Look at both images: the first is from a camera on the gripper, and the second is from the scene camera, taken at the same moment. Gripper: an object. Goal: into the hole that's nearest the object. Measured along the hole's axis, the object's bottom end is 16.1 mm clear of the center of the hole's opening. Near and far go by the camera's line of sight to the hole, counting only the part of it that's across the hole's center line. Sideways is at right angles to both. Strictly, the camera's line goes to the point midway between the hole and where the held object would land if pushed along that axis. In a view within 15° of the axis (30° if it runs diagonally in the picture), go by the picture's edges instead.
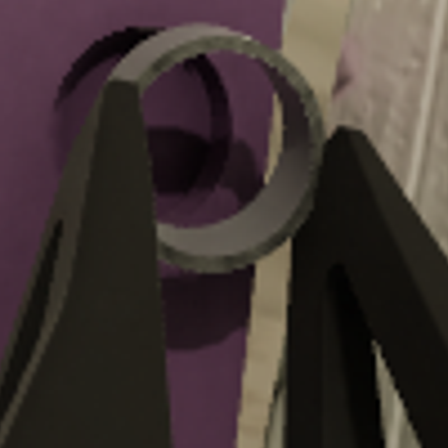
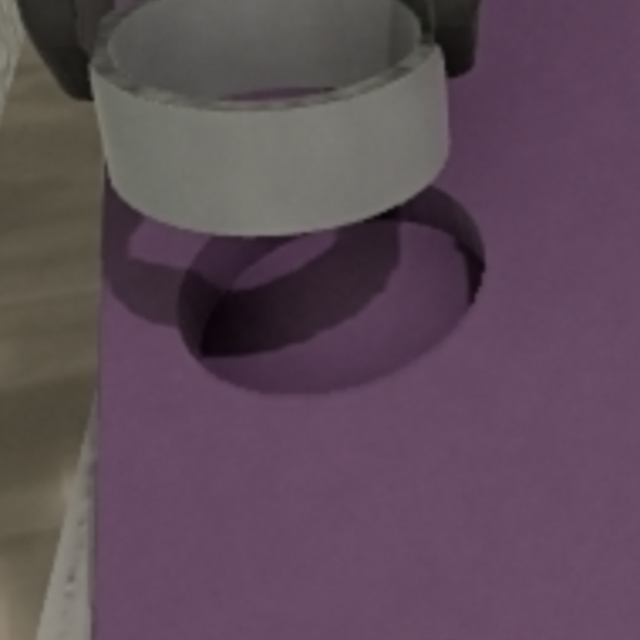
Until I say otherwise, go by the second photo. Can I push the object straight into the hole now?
No. Swing the object's tail end 11 deg left and 10 deg closer to the camera, pivoting on its leading end. Then guide it straight in.
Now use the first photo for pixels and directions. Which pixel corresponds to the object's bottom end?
(195, 132)
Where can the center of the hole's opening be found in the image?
(144, 127)
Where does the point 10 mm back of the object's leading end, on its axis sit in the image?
(217, 150)
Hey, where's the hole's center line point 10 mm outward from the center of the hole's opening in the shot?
(175, 130)
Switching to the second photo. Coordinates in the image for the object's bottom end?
(284, 150)
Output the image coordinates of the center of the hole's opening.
(333, 276)
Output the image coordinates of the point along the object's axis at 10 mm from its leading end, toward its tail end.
(270, 44)
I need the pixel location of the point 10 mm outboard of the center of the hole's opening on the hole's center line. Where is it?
(304, 200)
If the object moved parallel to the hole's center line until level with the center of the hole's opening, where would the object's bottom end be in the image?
(332, 277)
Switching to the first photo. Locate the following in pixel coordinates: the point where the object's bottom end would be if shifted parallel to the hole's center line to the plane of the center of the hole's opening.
(145, 127)
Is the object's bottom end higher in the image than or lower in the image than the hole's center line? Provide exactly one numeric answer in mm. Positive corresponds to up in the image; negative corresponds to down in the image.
0.0
